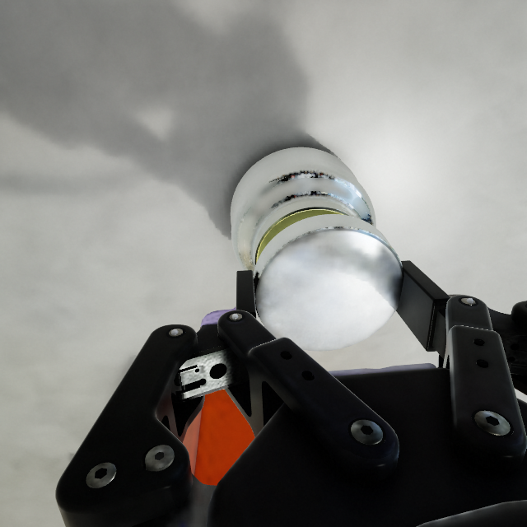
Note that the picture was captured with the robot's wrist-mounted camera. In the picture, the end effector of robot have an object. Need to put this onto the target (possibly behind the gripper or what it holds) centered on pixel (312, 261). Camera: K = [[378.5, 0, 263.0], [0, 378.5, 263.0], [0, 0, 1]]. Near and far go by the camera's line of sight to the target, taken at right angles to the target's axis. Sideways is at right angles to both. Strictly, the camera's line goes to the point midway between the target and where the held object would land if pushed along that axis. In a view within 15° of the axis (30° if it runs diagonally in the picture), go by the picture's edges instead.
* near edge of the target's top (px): (295, 211)
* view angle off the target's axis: 33°
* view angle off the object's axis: 36°
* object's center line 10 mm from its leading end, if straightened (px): (328, 292)
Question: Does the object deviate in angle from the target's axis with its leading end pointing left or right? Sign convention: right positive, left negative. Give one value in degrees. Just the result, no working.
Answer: 0
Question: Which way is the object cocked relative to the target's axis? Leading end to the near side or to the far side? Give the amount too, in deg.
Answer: far side, 1°
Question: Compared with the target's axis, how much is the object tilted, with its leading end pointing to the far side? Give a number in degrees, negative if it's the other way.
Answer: 1
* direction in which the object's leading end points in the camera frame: [-0.07, -0.51, 0.86]
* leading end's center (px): (324, 279)
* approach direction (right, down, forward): [-0.07, -0.53, 0.85]
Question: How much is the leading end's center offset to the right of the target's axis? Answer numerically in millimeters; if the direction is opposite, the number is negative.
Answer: 2.3
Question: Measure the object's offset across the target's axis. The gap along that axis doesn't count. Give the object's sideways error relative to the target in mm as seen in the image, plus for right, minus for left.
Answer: +2.3 mm
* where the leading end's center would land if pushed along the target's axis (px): (315, 255)
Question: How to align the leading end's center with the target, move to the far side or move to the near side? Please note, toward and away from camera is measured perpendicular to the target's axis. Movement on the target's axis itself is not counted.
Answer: far side
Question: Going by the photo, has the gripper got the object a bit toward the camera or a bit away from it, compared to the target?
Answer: A bit toward the camera, 2.3 mm.
